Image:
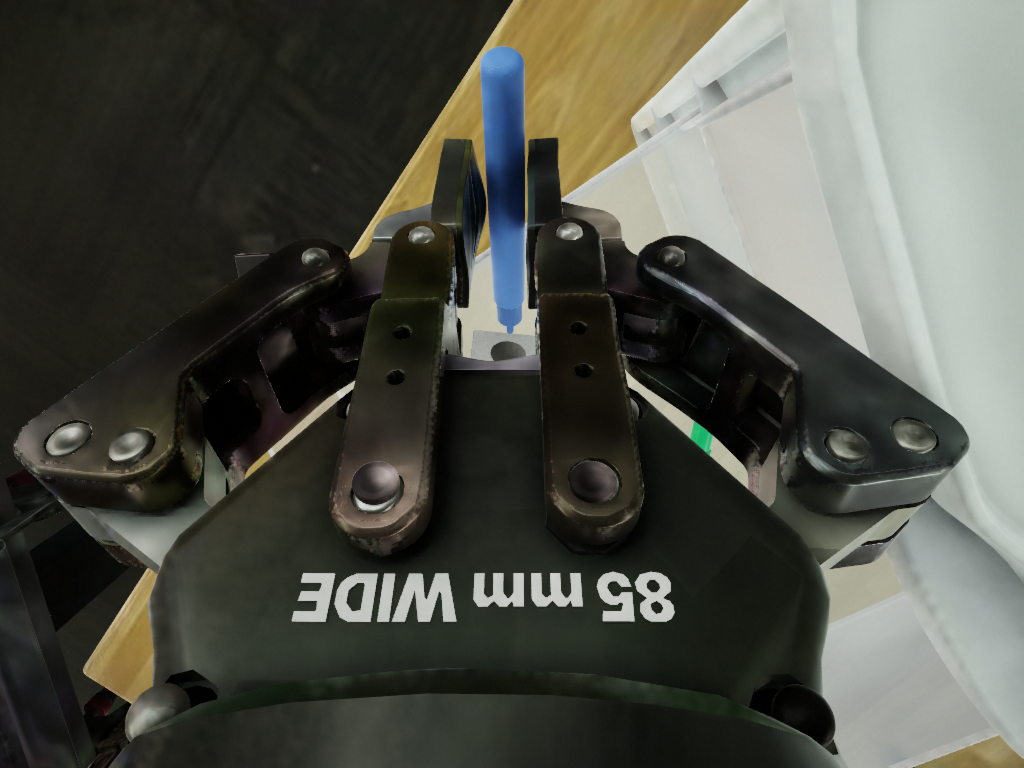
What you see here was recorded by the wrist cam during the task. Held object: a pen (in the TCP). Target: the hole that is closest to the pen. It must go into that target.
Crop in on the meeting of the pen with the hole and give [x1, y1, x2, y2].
[430, 200, 630, 400]
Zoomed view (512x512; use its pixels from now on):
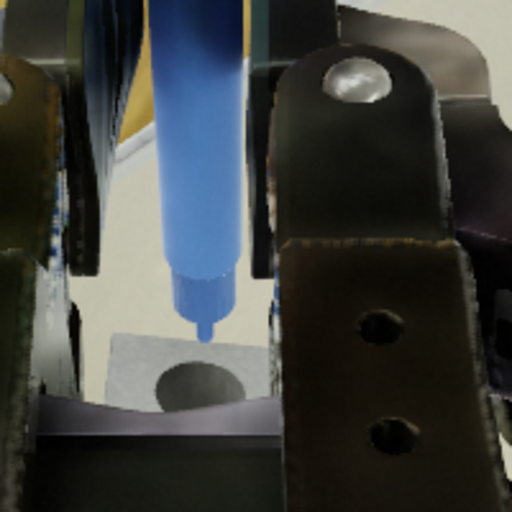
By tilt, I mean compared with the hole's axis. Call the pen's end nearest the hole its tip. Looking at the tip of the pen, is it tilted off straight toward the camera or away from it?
Away
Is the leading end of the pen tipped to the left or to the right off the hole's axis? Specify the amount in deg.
5° right
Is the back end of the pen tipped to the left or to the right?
left
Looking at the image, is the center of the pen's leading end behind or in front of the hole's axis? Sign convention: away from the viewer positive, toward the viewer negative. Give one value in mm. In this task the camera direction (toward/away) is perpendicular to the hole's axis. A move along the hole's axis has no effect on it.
-2.9
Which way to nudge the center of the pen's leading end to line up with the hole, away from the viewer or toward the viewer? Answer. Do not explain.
away
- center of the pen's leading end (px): (205, 338)
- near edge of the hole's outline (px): (196, 426)
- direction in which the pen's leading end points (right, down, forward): [0.01, 0.47, 0.88]
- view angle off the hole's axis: 45°
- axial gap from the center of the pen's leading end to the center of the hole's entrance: 12.9 mm
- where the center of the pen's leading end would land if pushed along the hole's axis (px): (196, 407)
